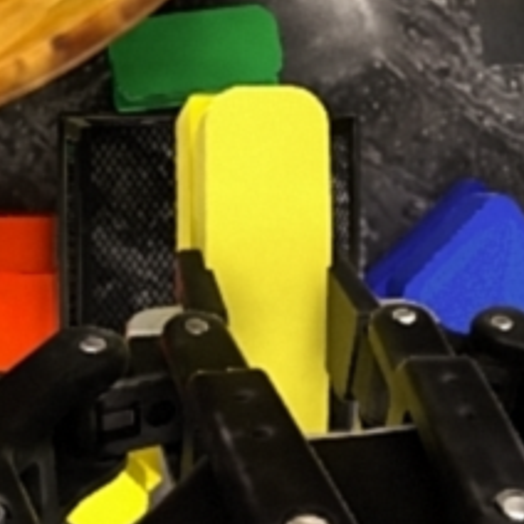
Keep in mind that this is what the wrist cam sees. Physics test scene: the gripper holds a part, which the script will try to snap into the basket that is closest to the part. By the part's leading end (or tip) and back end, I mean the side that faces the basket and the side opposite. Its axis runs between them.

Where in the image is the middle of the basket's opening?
x=211, y=281

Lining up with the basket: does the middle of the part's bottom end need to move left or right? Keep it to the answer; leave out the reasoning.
Left

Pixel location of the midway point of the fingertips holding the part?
x=256, y=282

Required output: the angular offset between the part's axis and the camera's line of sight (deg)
10 deg

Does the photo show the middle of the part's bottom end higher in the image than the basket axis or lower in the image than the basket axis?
Higher

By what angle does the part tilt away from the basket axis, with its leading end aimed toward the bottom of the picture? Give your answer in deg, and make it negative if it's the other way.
4

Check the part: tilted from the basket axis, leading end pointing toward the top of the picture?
No

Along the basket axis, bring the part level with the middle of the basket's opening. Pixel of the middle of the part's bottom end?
x=223, y=267

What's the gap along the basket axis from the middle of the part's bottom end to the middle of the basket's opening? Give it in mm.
Can't tell exactly when looking along the axis: roughly 10 to 34 mm. A look from the side would help.

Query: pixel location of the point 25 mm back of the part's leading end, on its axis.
x=244, y=281

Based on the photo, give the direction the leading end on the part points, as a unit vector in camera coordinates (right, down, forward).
[-0.02, 0.12, 0.99]

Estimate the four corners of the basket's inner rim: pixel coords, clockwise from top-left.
x=63, y=116, x=353, y=115, x=347, y=428, x=67, y=435

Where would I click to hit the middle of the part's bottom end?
x=229, y=274

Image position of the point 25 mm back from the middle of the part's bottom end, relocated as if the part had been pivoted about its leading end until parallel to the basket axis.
x=240, y=288

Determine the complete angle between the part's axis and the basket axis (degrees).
5 deg
